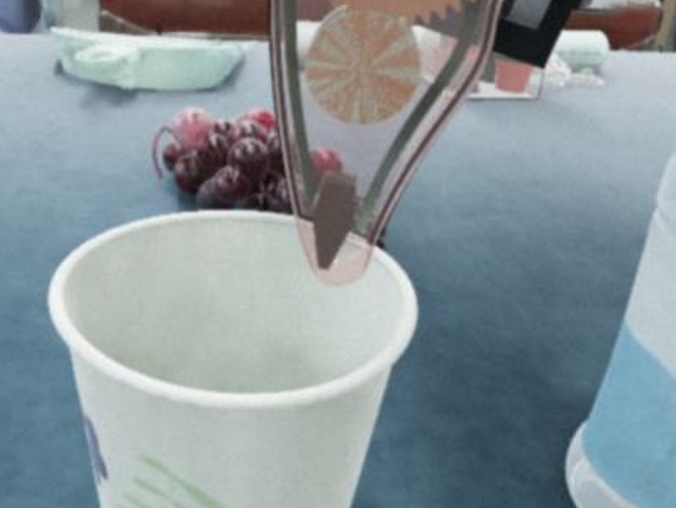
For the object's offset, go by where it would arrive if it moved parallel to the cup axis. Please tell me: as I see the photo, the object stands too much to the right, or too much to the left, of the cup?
Too much to the right
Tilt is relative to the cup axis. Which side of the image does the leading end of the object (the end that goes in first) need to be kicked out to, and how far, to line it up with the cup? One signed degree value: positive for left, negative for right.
-6°
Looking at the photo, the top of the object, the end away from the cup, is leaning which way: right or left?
right
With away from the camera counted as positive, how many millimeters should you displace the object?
3.8 mm
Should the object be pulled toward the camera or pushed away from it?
pushed
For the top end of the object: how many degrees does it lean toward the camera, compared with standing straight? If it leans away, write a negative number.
+2°
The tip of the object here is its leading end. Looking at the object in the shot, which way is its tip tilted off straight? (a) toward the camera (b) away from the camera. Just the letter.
b
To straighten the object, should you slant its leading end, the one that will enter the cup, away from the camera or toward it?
toward
